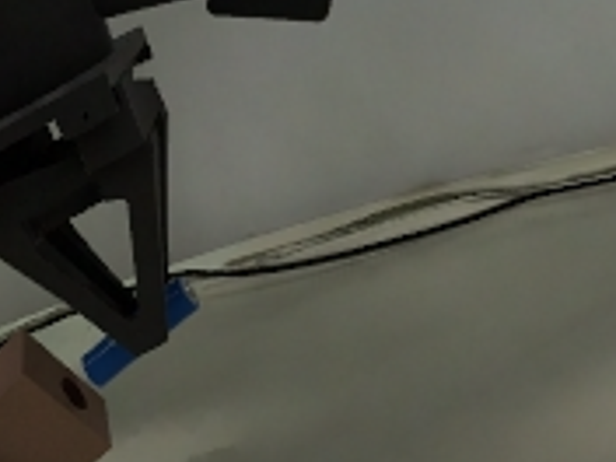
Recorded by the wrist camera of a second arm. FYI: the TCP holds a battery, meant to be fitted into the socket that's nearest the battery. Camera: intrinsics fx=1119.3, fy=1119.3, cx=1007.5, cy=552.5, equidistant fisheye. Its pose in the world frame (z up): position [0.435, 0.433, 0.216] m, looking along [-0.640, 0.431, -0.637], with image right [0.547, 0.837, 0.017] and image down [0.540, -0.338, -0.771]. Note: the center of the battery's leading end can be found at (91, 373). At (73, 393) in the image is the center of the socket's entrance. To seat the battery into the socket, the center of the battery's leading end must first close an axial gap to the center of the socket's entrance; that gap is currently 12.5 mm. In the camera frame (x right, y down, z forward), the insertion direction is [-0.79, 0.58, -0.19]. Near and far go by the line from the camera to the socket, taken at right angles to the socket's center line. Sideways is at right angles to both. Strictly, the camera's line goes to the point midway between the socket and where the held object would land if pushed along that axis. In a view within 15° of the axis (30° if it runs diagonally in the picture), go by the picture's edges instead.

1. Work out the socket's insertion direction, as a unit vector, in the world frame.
[0.00, -0.94, -0.33]
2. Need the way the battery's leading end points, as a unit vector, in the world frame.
[0.00, -0.95, -0.30]
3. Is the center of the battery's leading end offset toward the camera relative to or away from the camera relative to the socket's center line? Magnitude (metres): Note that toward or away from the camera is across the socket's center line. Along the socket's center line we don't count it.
Can't tell exactly from this view: somewhere between 0.0170 m toward and 0.0020 m toward. I'd look again from closer, or from another side.
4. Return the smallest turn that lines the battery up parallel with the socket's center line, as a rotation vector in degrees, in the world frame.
[2, 0, 0]
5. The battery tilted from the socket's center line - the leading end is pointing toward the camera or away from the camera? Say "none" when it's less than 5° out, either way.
none
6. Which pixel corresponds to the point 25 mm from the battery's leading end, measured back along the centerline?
(140, 332)
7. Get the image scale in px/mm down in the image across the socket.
2.6
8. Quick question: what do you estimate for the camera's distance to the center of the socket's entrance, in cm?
45.7 cm
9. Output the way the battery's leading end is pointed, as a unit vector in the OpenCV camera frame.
[-0.80, 0.55, -0.22]
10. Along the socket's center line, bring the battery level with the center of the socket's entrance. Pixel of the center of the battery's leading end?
(69, 394)
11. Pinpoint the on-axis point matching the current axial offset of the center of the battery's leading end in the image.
(96, 372)
